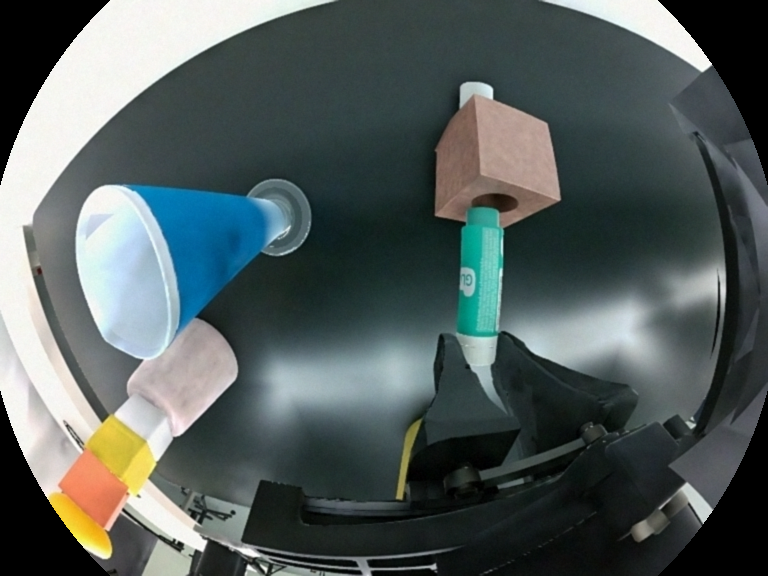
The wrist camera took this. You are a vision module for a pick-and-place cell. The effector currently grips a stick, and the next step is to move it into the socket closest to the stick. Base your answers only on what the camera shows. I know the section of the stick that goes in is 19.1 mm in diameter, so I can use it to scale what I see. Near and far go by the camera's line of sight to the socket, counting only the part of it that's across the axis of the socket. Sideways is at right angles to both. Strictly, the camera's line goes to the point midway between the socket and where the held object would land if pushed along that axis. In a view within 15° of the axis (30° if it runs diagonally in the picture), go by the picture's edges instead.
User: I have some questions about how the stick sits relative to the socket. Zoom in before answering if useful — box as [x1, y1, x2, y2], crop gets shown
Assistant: [330, 140, 550, 360]
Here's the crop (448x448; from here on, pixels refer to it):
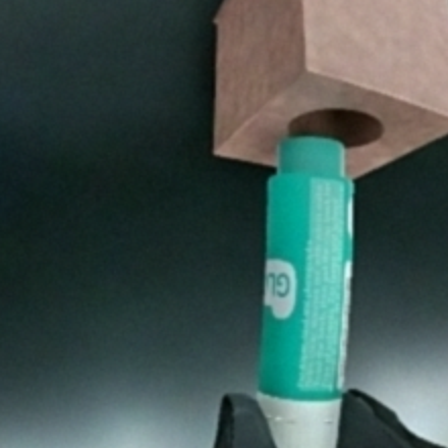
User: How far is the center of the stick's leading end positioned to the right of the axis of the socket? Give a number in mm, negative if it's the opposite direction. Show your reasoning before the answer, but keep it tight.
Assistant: Leading end at (310, 145), socket at (336, 130)
Gap along the axis ≈ 1.8 mm
Pushed straight in, it lands at (310, 138)
Its miss has a component of 25.8 px left
Scale that way ≈ 4.42 px/mm
Offset = 25.8 / 4.42 = 5.8 mm
Final answer: -5.8
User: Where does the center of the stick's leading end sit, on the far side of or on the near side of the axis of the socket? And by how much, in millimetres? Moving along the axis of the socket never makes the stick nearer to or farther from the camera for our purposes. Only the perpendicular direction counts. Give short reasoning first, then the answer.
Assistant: Leading end at (310, 145), socket at (336, 130)
Gap along the axis ≈ 1.8 mm
Pushed straight in, it lands at (310, 138)
Its miss has a component of 9.1 px to the far side
Scale that way ≈ 1.78 px/mm
Offset = 9.1 / 1.78 = 5.1 mm
Final answer: Far side, 5.1 mm
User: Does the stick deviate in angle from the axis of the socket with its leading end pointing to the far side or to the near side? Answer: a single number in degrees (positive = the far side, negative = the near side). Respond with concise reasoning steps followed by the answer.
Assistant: If it were straight, the stick would be seen about 68° from end-on
It's seen about 75° from end-on
Its rear end leans 75 - 68 = 7° to the far side, so its leading end points to the near side
Final answer: -7
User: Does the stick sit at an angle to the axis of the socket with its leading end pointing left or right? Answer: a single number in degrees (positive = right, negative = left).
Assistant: 0
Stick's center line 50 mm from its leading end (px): (301, 368)
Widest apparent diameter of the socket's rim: 97 px
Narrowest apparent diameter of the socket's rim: 40 px
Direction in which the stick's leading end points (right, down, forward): [0.05, -1.00, -0.04]
